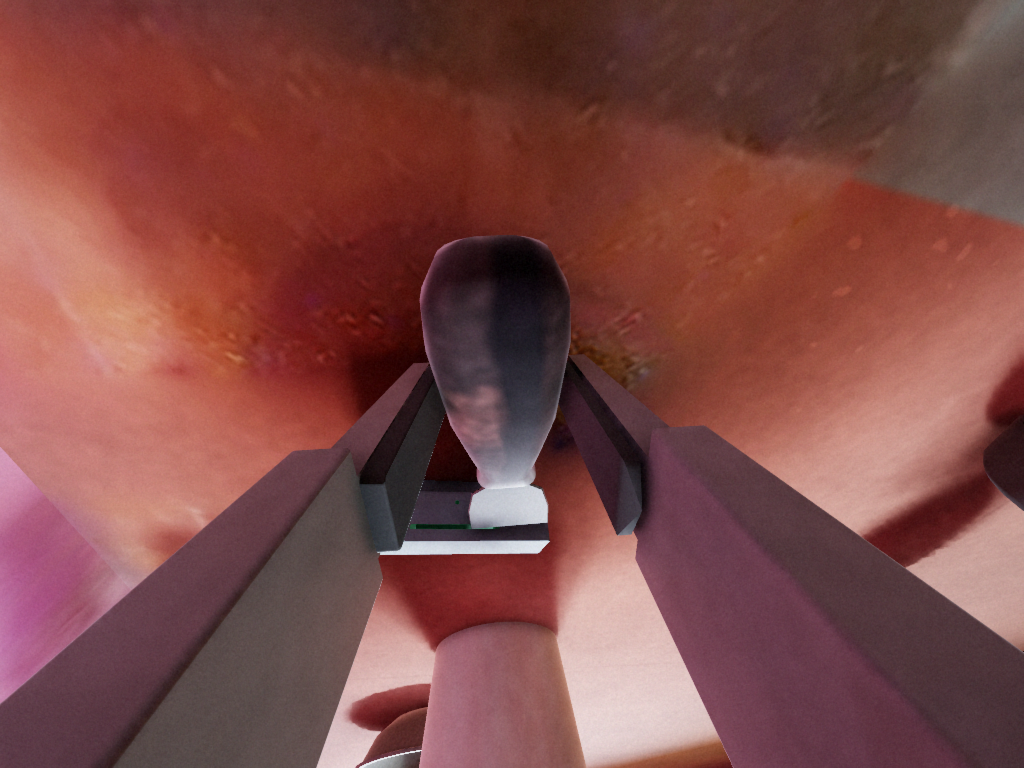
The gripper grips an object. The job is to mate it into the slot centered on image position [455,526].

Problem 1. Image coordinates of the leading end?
(509, 524)
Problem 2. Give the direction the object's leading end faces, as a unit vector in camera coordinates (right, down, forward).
[0.01, 0.59, 0.81]
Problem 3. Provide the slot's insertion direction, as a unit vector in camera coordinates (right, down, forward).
[-0.18, 0.65, 0.74]
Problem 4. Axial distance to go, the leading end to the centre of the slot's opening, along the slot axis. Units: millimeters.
7.2 mm
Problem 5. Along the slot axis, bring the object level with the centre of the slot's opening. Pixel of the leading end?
(507, 528)
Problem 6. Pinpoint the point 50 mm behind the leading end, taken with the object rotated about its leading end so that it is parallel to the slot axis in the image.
(526, 494)
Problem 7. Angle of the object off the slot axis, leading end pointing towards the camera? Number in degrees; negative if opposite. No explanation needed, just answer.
-8.6
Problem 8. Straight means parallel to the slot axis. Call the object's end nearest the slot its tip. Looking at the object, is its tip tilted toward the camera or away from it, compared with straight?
away
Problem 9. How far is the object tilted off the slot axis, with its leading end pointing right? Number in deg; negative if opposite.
8.9
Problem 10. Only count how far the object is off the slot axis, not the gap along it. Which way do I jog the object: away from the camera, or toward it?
toward
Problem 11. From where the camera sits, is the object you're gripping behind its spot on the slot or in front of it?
Behind
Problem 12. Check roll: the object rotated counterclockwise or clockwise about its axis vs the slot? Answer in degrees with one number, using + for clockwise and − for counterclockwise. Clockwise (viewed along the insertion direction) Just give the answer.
-1.8
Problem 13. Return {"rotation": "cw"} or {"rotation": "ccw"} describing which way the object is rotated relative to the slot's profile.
{"rotation": "ccw"}
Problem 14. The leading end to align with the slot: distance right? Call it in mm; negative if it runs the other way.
-32.2
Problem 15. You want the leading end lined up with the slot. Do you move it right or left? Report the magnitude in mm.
Left, 32.2 mm
